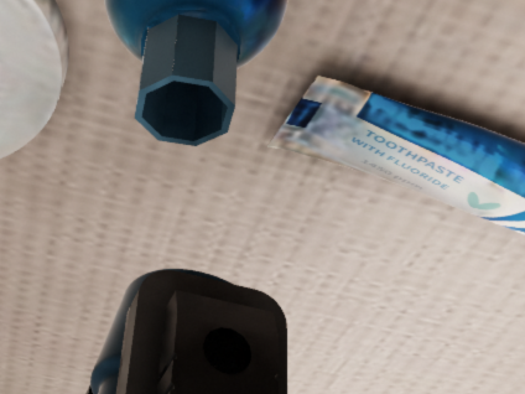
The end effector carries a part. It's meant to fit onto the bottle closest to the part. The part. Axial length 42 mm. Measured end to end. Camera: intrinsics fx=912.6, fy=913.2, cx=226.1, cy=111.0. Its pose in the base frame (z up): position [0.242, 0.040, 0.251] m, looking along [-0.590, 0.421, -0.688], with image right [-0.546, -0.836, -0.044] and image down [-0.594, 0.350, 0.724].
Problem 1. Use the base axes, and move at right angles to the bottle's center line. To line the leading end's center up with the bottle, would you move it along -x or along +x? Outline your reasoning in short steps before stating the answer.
Move right ≈ -5.3 mm, along [-0.62, -0.79, 0.00]
Move to the far side ≈ -7.7 mm, along [-0.79, 0.62, 0.00]
x: -5.3 × -0.62 + -7.7 × -0.79 = 9.4 mm
Answer: +x

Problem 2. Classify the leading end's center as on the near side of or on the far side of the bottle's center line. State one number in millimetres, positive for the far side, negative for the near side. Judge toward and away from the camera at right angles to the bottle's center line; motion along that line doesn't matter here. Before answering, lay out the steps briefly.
Leading end at [196, 313], bottle at [183, 112]
Gap along the axis ≈ 37.2 mm
Pushed straight on, it lands at [209, 142]
Its miss has a component of 27.7 px to the far side
Scale that way ≈ 3.59 px/mm
Offset = 27.7 / 3.59 = 7.7 mm
Answer: 7.7

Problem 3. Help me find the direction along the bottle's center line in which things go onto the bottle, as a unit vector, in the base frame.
[0.00, 0.00, -1.00]

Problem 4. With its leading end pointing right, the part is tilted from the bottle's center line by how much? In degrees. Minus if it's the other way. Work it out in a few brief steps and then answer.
Leading end at [196, 313]
10 mm back along its center line: [179, 365]
If it were straight, that would be at [192, 369]
The difference has a component of 13.0 px left
At about 6.45 px/mm, that's 13.0 / 6.45 = 2.0 mm
Its back end leans asin(2.0 / 10) = 12° that way, so its leading end points right
Answer: 12

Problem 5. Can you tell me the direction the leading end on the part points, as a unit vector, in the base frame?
[-0.17, -0.12, -0.98]

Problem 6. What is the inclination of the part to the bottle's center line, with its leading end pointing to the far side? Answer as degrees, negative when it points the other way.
4

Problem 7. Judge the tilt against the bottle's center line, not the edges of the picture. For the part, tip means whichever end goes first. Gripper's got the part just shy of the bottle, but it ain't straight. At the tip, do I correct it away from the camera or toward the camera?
Toward
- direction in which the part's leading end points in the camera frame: [0.24, -0.65, 0.73]
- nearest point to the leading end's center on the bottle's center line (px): [165, 284]
